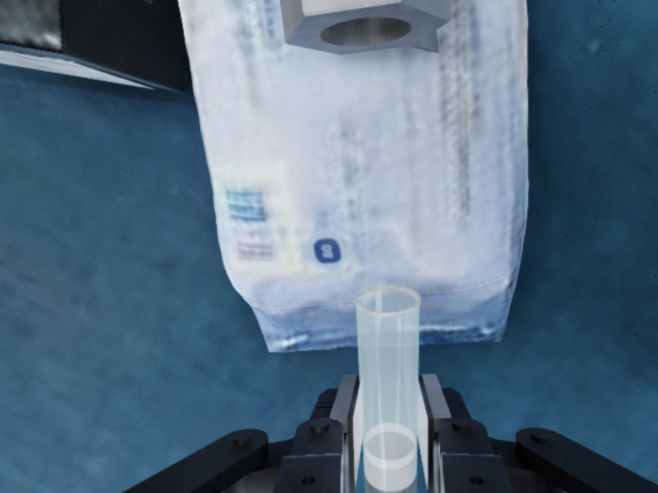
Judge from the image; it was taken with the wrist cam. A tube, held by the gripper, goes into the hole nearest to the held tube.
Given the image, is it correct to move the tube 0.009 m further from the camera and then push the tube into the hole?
Not yet. That move goes the wrong way. Tilt the tube's rear end 3° to the right and 8° nearer to the camera, pivoting on its leading end. Shift the tube 0.009 m nearer to the camera. Then push it straight in.
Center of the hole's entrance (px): x=365, y=33
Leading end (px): x=387, y=297
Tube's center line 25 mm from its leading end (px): x=388, y=365
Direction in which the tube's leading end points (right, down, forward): [-0.03, -0.92, -0.40]
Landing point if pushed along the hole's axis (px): x=366, y=43
